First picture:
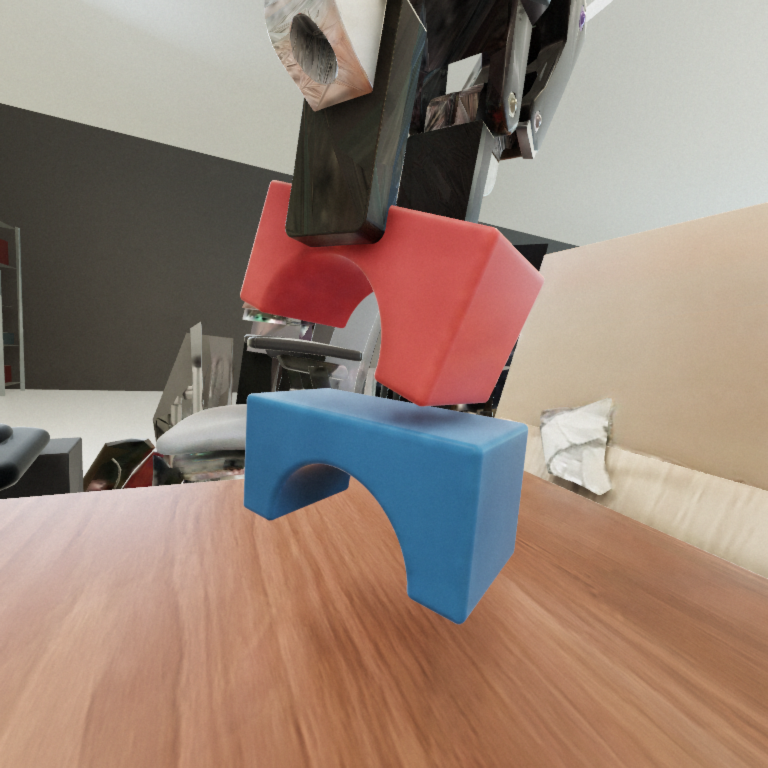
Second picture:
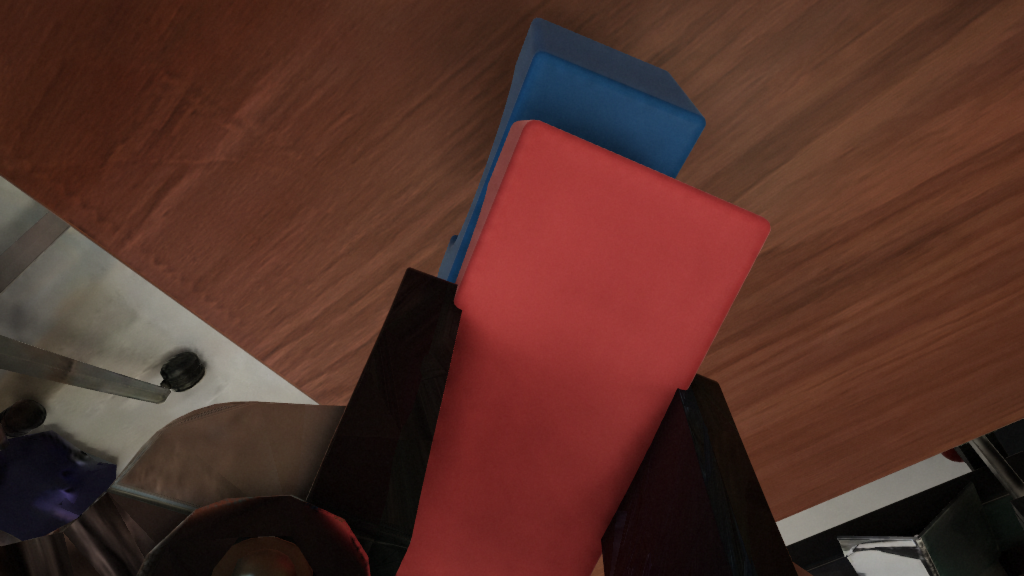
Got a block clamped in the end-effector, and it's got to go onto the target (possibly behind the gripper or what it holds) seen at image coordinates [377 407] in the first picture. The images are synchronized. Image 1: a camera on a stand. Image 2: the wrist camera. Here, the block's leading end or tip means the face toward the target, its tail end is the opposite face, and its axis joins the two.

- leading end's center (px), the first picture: [355, 348]
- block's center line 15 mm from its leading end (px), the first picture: [377, 288]
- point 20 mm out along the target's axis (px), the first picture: [384, 318]
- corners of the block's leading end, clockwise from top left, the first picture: [236, 298], [322, 317], [487, 404], [420, 409]
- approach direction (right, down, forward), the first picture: [-0.07, 0.99, 0.11]
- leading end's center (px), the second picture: [526, 330]
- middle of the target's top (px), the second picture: [546, 251]
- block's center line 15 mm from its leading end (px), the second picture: [534, 366]
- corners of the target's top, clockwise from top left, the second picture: [534, 48], [711, 120], [555, 392], [418, 352]
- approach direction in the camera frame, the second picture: [0.02, -0.55, 0.83]
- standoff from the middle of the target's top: 12.8 mm
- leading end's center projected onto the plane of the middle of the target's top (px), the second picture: [526, 287]
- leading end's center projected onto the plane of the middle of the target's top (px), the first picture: [352, 401]
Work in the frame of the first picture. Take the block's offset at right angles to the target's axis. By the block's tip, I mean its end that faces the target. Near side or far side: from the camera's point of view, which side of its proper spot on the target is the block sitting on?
Far side
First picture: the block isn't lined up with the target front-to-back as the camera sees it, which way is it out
back, away from the camera
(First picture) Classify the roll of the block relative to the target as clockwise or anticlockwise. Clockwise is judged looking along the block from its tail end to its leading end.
clockwise
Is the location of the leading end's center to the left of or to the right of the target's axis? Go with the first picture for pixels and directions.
left
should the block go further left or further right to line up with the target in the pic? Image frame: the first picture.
further right
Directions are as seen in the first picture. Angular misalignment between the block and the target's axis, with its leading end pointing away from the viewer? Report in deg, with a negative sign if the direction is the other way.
9.5
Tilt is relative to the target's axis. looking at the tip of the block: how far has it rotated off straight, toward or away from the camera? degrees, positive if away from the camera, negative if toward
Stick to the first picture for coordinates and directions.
+9.5°
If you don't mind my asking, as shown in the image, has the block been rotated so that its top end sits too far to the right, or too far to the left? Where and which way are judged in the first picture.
Its top end sits 16.1° too far to the right.
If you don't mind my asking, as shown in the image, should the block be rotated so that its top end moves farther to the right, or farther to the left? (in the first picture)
Its top end should move 16.1° farther to the left.
